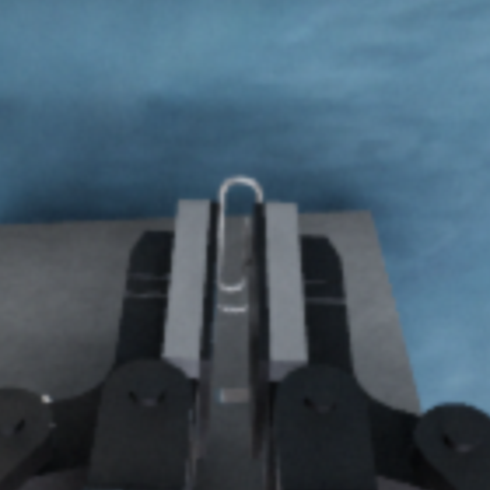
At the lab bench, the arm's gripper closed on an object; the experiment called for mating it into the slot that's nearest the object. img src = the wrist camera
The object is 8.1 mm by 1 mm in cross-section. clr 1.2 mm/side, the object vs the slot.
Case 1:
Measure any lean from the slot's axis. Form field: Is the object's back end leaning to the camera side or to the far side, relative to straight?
The back end leans 3° to the far side.
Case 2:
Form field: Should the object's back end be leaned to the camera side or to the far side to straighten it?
The back end should be leaned 3° to the camera side.
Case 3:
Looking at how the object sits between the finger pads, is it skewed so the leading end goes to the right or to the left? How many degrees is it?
0 deg
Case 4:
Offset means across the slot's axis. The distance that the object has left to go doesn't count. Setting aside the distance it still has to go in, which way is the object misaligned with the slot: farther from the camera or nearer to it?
Nearer
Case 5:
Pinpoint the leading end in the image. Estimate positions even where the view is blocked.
(231, 311)
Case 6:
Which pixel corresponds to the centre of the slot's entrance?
(247, 394)
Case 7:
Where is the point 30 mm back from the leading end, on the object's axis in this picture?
(239, 177)
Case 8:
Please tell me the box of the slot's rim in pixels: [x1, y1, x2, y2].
[220, 386, 274, 403]
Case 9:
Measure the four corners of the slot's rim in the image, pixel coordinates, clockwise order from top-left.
(220, 389), (272, 386), (274, 400), (221, 403)
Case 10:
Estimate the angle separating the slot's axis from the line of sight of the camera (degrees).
38 deg
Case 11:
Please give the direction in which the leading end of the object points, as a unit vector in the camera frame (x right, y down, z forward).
[0.00, 0.72, 0.69]
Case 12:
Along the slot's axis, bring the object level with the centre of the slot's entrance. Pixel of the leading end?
(226, 401)
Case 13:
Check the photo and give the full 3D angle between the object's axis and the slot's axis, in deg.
3 deg
